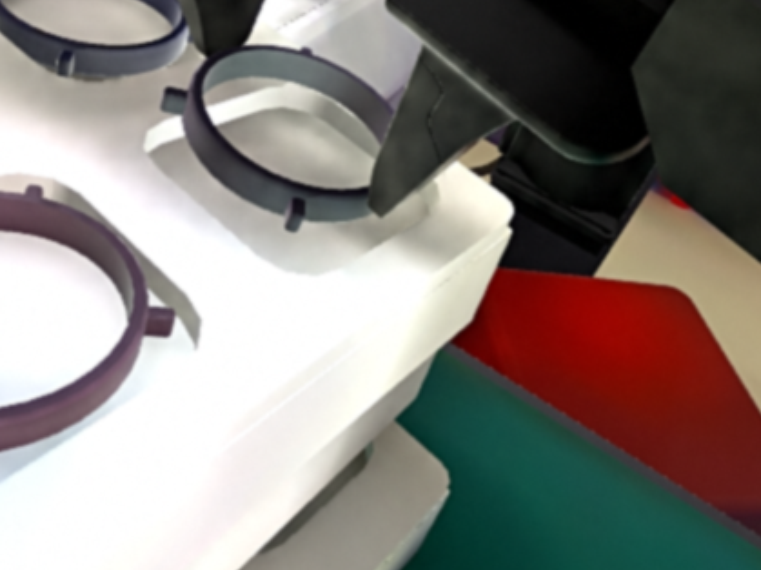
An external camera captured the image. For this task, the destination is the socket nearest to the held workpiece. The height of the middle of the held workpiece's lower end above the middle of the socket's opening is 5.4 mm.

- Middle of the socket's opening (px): [299, 167]
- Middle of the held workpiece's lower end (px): [294, 141]
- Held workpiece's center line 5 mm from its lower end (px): [302, 123]
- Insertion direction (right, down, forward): [-0.30, 0.76, 0.57]
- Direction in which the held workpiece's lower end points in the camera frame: [-0.39, 0.70, 0.60]
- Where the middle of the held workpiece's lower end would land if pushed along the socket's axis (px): [288, 162]
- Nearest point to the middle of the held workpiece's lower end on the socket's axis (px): [305, 147]

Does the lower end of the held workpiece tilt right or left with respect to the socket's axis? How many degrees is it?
5° left

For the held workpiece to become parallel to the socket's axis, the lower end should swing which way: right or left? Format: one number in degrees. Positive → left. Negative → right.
-5

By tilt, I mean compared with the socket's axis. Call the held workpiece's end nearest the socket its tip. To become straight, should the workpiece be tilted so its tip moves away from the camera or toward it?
It should be tilted so its tip moves toward the camera.

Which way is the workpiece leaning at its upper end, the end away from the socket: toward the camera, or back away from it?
Toward the camera
